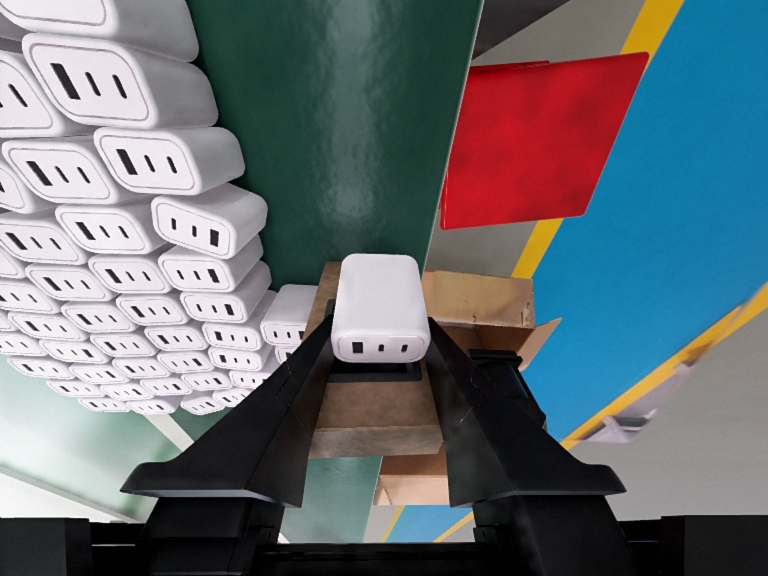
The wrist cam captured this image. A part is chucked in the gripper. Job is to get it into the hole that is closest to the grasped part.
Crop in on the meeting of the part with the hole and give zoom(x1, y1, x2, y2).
zoom(270, 190, 500, 420)
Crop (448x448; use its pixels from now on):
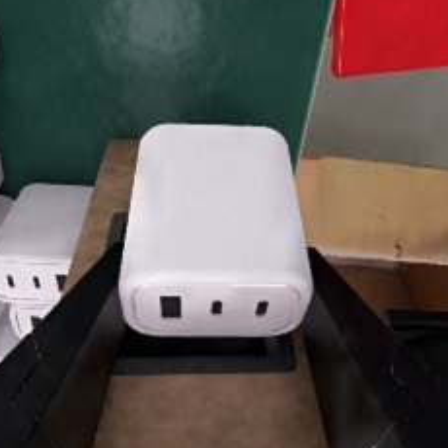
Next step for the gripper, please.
Swing the part's rear end 11° further from the camera, pivoting on its leading end. Shift the part 6.5 mm to the left. Then guide it straight in.
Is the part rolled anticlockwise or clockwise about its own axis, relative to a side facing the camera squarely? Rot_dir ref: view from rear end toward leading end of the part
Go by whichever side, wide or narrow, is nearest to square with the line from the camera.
Anticlockwise
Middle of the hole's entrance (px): (190, 278)
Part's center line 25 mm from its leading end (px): (216, 199)
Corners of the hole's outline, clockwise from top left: (123, 220), (256, 221), (279, 355), (96, 358)
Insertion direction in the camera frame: [-0.05, 0.81, 0.59]
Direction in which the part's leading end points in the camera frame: [-0.06, 0.68, 0.73]
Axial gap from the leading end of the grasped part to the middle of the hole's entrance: 10.4 mm
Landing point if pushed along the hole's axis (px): (211, 279)
